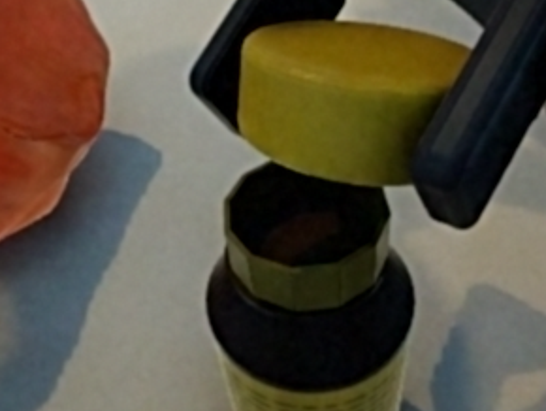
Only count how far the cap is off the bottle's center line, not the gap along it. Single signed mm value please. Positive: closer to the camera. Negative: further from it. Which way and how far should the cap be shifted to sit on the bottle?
-4
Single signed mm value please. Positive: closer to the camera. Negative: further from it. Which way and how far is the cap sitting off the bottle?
4
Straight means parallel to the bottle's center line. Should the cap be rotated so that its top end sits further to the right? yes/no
no
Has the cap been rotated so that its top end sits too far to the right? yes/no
yes
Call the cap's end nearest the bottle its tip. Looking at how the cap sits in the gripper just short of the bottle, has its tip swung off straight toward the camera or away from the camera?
Its tip has swung 16° toward the camera.
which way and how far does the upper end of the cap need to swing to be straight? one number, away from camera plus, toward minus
-16°
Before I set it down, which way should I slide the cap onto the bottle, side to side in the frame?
Left
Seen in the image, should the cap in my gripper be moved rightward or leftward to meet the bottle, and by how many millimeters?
Leftward, 10 mm
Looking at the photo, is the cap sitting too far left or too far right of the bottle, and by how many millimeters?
Too far right, 10 mm
